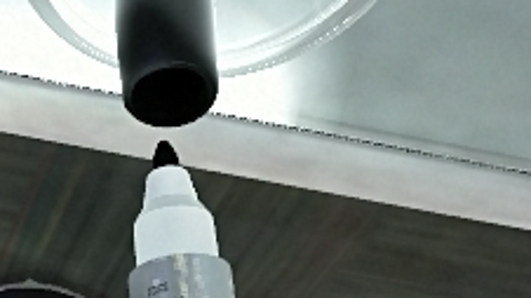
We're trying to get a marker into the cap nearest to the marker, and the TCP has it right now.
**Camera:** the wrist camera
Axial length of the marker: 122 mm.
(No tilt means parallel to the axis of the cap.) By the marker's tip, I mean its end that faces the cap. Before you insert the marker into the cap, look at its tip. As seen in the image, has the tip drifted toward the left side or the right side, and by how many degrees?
The left side, 2.4 degrees

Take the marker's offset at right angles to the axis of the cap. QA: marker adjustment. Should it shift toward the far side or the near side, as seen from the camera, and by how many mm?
Far side, 1.6 mm

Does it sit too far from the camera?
No.

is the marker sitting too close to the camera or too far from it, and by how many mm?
too close to the camera, 1.6 mm

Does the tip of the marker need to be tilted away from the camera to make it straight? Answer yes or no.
yes

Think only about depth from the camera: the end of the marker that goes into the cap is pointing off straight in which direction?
Toward the camera

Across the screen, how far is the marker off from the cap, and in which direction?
1.6 mm to the left

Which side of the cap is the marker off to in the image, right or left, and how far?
Left, 1.6 mm

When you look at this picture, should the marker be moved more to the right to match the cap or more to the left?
right
